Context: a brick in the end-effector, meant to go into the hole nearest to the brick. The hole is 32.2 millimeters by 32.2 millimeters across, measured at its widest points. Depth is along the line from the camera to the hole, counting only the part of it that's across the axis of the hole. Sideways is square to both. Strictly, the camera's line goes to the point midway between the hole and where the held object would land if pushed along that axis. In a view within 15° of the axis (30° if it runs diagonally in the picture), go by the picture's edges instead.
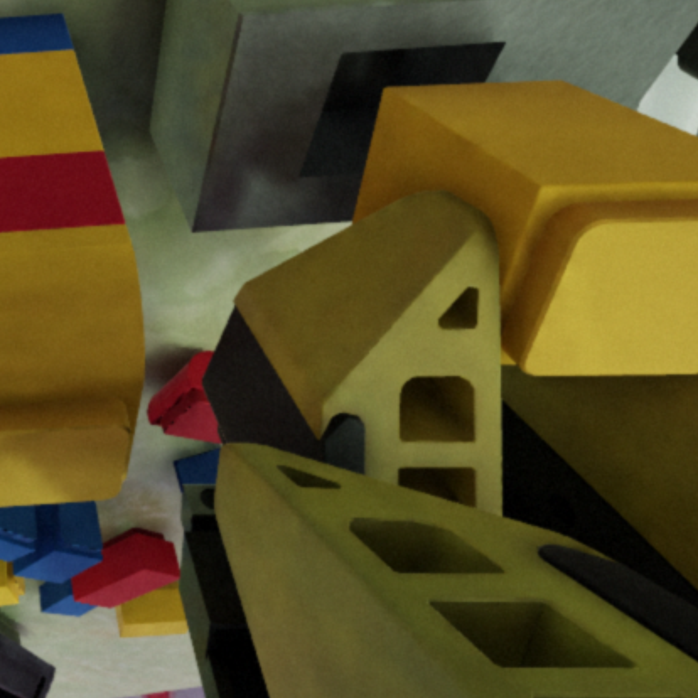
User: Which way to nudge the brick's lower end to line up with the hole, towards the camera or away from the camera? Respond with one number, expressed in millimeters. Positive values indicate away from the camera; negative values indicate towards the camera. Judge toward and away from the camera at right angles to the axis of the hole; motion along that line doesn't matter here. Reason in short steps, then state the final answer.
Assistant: Leading end at [449, 159], hole at [394, 114]
Gap along the axis ≈ 13.3 mm
Pushed straight in, it lands at [410, 120]
Its miss has a component of 13.7 px away from the camera
Scale that way ≈ 3.29 px/mm
Offset = 13.7 / 3.29 = 4.2 mm
Answer: -4.2
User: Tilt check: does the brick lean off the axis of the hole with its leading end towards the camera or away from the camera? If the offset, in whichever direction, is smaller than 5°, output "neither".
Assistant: Away
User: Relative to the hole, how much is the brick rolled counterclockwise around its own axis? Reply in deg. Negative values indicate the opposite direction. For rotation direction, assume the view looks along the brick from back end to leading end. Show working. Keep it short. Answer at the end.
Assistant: Across its leading end, its midline runs from [428, 227] to [472, 83]
Matched to the hole, that would run from [428, 227] to [472, 83]
So it's rolled about 0°
Answer: 0
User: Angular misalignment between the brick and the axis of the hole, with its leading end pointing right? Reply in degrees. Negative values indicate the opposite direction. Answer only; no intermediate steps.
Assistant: -7
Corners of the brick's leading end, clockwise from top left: [383, 86], [562, 79], [508, 225], [349, 229]
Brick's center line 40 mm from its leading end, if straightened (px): [620, 331]
